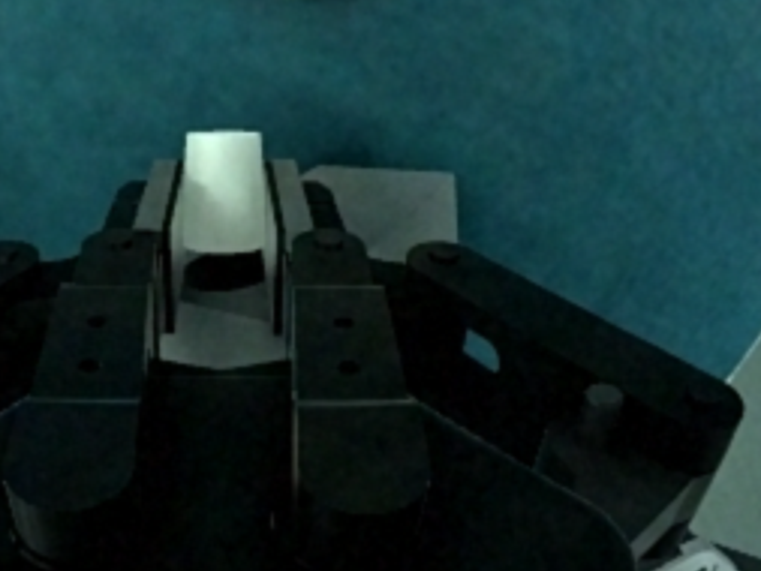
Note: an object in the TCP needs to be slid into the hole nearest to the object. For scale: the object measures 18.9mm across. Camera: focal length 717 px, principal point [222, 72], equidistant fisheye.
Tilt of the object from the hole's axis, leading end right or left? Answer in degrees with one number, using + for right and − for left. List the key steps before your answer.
Leading end at [224, 244]
20 mm back along its center line: [223, 153]
If it were straight, that would be at [211, 157]
The difference has a component of 13.0 px right
At about 4.7 px/mm, that's 13.0 / 4.7 = 2.8 mm
Its back end leans asin(2.8 / 20) = 8° that way, so its leading end points left
Answer: -8
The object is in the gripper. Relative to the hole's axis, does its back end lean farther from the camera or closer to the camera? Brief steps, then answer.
If it were straight, the object would be seen about 68° from end-on
It's seen about 78° from end-on
Its back end leans 78 - 68 = 10° farther from the camera, so its leading end points closer to the camera
Answer: farther
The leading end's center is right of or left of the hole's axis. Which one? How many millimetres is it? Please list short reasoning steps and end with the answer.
Leading end at [224, 244], hole at [229, 268]
Gap along the axis ≈ 6.0 mm
Pushed straight in, it lands at [228, 269]
Its miss has a component of 1.3 px left
Scale that way ≈ 4.53 px/mm
Offset = 1.3 / 4.53 = 0.3 mm
Answer: left, 0.3 mm
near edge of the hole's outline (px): [233, 290]
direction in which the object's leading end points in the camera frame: [0.01, 1.00, -0.03]
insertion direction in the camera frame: [0.14, 0.98, 0.15]
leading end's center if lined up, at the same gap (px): [225, 243]
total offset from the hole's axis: 0.3 mm
